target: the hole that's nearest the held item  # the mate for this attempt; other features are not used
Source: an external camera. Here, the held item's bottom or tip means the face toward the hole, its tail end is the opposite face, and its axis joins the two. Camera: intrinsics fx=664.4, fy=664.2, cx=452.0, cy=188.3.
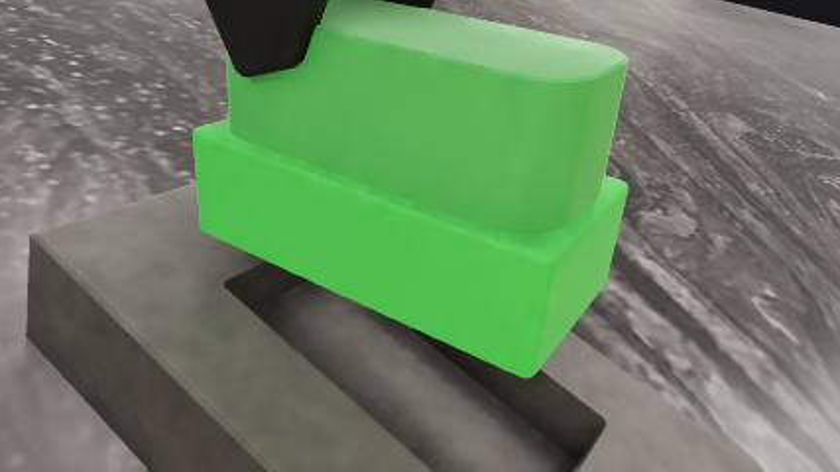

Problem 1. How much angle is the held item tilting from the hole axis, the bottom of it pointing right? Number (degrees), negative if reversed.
15
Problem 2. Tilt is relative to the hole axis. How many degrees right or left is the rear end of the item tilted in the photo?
15° left.
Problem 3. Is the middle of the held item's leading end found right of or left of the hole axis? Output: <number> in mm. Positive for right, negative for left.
-10
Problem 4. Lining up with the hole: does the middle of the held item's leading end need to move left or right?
right
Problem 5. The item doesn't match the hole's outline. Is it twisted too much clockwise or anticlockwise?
anticlockwise
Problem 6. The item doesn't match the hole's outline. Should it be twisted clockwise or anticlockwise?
clockwise
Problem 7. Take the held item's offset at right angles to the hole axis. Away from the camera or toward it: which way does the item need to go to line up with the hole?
toward
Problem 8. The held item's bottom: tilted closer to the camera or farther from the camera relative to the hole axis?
closer
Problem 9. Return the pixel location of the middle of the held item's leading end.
(400, 255)
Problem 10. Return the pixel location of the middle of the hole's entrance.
(418, 354)
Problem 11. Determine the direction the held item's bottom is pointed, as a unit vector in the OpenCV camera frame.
[-0.10, 0.91, 0.41]
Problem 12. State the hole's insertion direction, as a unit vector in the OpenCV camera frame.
[-0.34, 0.80, 0.50]
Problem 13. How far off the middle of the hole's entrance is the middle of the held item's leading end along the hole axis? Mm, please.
16 mm
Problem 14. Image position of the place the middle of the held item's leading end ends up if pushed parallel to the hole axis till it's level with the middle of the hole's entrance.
(372, 323)
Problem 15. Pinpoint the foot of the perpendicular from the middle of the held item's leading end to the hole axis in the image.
(450, 286)
